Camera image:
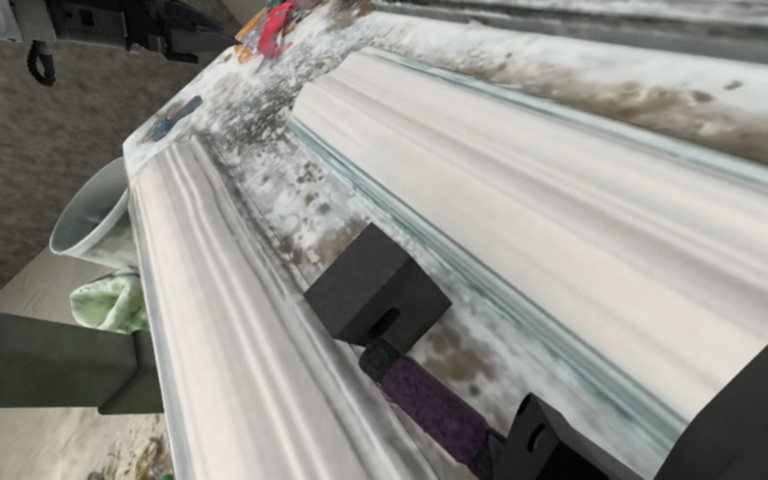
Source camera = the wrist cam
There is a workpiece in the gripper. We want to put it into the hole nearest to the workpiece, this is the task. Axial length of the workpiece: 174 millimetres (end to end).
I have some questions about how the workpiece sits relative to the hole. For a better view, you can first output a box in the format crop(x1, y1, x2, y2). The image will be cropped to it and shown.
crop(270, 250, 500, 480)
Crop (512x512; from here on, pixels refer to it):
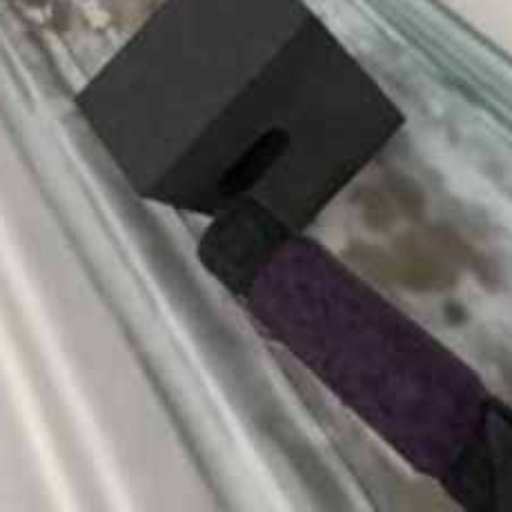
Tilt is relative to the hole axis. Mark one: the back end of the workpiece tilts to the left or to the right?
right
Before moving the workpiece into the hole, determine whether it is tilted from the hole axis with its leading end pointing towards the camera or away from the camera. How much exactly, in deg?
towards, 8°
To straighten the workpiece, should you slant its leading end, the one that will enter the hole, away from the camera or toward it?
away
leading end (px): (216, 218)
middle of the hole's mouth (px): (254, 163)
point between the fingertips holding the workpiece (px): (508, 464)
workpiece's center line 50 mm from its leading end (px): (413, 391)
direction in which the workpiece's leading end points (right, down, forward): [-0.76, -0.49, 0.44]
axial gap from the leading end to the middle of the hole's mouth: 5 mm
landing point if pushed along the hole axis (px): (204, 202)
